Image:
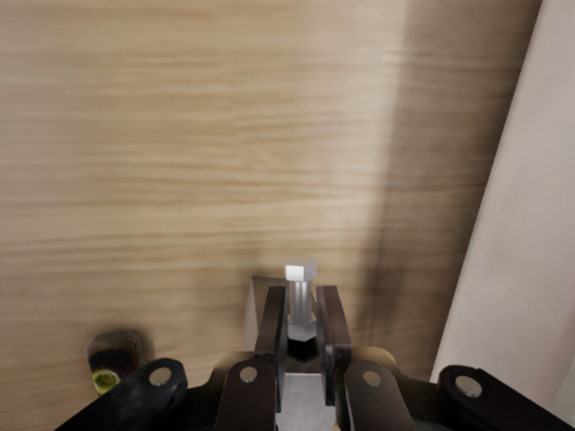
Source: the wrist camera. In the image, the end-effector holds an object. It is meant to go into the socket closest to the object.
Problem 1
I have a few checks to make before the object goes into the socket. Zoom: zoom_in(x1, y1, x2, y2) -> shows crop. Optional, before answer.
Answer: zoom_in(240, 220, 410, 390)
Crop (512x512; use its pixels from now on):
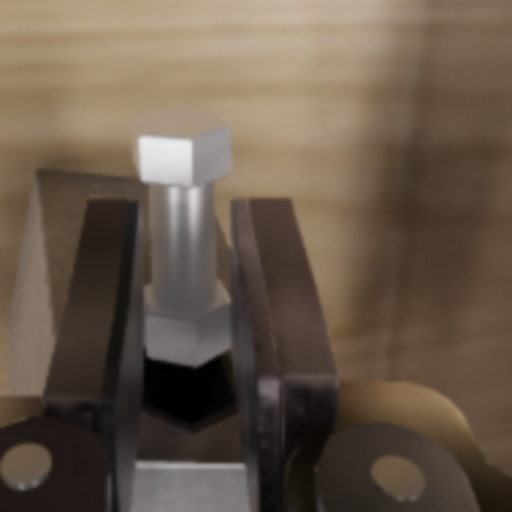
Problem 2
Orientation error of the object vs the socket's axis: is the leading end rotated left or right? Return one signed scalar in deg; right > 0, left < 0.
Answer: +14
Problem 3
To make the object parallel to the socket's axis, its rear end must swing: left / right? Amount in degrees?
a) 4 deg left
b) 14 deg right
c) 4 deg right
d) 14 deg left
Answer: b
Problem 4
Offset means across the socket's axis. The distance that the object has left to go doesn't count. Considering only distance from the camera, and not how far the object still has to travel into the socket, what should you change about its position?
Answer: Move it closer to the camera
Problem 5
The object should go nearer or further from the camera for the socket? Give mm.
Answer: Nearer, 2.6 mm.
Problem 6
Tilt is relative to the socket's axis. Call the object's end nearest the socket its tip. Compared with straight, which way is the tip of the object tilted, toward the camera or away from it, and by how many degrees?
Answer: Toward the camera, 2°
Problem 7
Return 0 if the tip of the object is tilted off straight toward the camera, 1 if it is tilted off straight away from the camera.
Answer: 0
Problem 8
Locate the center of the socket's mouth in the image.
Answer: [178, 378]
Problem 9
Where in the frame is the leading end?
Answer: [186, 340]
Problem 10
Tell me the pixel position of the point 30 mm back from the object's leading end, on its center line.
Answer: [180, 129]
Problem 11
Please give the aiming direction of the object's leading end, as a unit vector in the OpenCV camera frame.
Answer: [0.03, 0.98, 0.19]
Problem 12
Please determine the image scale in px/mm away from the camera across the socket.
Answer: 5.0
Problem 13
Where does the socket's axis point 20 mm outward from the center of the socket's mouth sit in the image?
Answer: [210, 249]
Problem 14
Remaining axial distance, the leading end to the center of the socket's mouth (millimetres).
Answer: 4.2 mm
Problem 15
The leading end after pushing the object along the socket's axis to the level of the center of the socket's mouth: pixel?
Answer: [180, 366]
